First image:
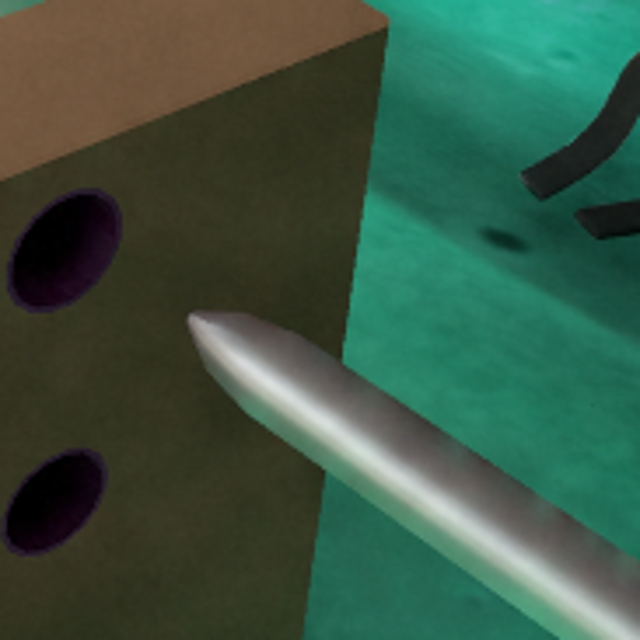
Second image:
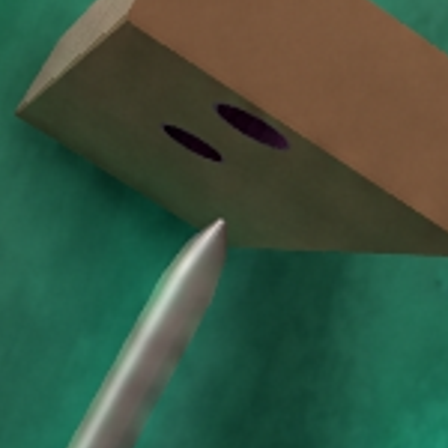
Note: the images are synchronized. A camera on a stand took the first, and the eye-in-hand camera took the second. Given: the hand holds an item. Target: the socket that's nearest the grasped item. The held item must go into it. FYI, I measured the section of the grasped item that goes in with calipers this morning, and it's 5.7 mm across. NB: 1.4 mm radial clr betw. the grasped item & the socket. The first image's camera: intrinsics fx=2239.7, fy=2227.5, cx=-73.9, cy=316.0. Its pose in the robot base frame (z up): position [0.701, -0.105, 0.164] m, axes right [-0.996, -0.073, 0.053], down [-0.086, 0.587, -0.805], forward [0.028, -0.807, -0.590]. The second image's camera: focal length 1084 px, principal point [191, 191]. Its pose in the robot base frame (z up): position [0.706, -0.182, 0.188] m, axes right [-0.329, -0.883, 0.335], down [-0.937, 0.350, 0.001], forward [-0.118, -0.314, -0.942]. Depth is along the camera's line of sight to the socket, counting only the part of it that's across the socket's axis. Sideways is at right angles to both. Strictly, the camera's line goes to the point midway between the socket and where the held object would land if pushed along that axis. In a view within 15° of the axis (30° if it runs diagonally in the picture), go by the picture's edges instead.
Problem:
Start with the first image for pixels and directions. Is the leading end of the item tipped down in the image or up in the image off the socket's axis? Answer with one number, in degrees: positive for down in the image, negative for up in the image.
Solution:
3.0

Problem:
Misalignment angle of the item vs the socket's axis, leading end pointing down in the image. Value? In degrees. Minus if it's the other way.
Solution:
3.0

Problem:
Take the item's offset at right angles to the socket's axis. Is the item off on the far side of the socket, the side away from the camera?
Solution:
Yes

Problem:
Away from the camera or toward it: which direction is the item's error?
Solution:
Away from the camera.

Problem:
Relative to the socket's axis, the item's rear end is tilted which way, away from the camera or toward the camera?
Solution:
Toward
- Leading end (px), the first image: [194, 318]
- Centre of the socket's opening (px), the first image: [65, 251]
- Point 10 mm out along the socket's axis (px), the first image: [160, 330]
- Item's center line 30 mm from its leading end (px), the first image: [549, 566]
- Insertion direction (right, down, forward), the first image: [-0.56, -0.51, 0.65]
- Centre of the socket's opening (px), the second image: [251, 126]
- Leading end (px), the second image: [222, 222]
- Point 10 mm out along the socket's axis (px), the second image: [205, 207]
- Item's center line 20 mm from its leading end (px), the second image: [130, 391]
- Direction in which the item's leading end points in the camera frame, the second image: [0.47, -0.84, 0.27]
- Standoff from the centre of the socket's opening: 10 mm
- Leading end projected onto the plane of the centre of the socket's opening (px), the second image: [269, 138]
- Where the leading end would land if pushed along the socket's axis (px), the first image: [93, 238]

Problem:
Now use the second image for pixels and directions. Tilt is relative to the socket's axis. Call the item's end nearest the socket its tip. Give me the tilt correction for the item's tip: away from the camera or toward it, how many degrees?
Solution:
Toward the camera, 5.4°

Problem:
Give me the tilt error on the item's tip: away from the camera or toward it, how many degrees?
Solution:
Away from the camera, 5.4°
